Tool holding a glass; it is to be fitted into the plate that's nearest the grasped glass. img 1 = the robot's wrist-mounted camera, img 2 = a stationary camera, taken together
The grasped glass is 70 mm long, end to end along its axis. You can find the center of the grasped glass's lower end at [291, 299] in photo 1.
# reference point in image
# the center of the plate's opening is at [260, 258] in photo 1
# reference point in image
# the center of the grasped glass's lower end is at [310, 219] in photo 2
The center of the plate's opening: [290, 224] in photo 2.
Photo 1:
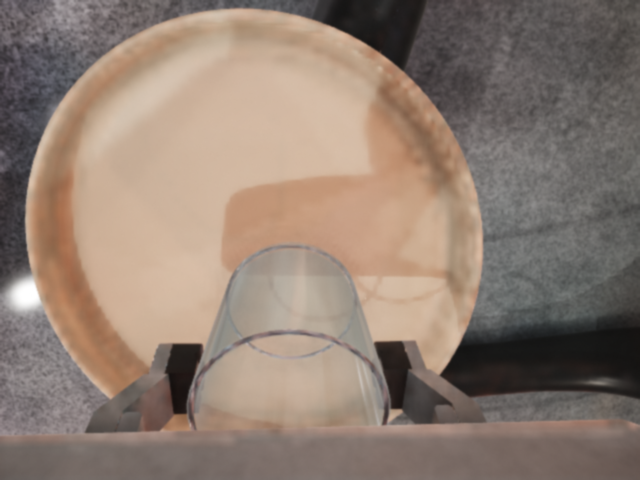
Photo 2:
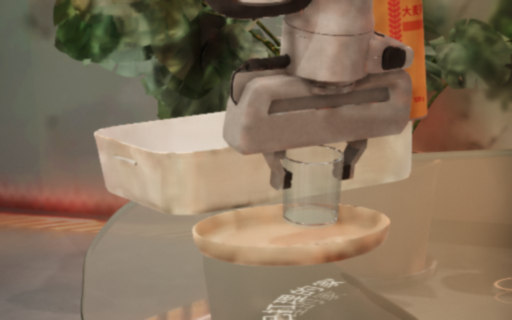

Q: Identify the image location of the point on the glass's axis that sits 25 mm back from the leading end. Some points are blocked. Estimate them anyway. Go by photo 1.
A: [291, 331]
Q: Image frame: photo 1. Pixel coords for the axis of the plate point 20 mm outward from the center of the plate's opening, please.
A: [256, 272]
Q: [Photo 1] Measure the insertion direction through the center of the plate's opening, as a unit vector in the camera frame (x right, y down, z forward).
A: [-0.05, -0.24, 0.97]
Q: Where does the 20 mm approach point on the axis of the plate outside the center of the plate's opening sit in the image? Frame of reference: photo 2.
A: [289, 204]
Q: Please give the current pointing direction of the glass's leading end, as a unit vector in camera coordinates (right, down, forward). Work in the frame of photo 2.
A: [-0.03, 0.95, 0.32]
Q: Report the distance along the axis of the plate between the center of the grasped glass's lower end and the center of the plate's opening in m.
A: 0.0051 m
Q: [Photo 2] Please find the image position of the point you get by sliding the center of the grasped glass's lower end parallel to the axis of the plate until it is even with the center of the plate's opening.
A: [310, 224]
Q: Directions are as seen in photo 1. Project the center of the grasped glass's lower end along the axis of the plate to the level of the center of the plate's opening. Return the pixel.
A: [291, 295]
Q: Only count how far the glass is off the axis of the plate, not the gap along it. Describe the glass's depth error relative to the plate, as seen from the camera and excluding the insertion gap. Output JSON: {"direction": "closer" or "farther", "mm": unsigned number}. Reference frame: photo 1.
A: {"direction": "farther", "mm": 15.1}
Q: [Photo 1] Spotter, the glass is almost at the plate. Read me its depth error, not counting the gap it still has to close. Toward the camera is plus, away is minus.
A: -15.1 mm
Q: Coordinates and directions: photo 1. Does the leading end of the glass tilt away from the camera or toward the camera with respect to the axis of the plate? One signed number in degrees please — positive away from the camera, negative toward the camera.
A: -10
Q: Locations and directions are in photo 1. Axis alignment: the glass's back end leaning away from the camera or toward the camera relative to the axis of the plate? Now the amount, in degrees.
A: 10° away
